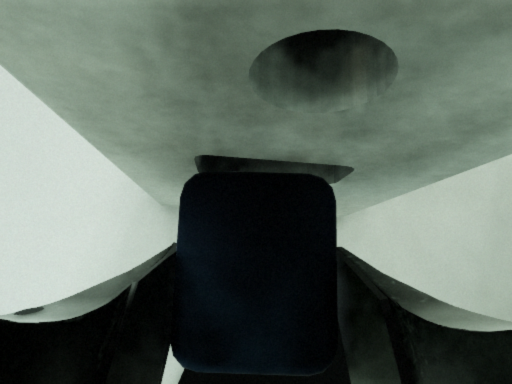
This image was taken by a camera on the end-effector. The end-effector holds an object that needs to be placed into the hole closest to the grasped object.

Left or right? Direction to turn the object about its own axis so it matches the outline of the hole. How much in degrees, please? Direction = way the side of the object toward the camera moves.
right, 5.7°
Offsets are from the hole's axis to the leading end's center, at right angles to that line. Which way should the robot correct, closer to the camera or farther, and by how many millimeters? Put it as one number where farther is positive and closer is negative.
-4.0 mm
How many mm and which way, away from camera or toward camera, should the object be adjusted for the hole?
4.0 mm toward the camera.
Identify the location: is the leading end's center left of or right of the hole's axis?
left
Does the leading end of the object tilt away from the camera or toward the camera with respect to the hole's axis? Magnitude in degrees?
toward, 2.9°
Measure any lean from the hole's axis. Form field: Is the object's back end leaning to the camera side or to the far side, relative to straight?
The back end leans 2.9° to the far side.
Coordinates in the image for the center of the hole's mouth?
(272, 171)
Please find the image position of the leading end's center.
(258, 176)
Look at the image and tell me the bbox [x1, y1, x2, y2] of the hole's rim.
[192, 153, 359, 184]
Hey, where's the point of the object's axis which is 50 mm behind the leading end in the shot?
(255, 289)
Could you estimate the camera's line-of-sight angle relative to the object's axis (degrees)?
77.7°
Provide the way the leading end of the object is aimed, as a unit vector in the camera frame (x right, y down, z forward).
[0.03, -0.99, 0.17]
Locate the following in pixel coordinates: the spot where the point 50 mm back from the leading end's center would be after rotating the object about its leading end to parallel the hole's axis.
(252, 290)
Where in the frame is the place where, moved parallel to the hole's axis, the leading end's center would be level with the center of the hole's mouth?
(258, 173)
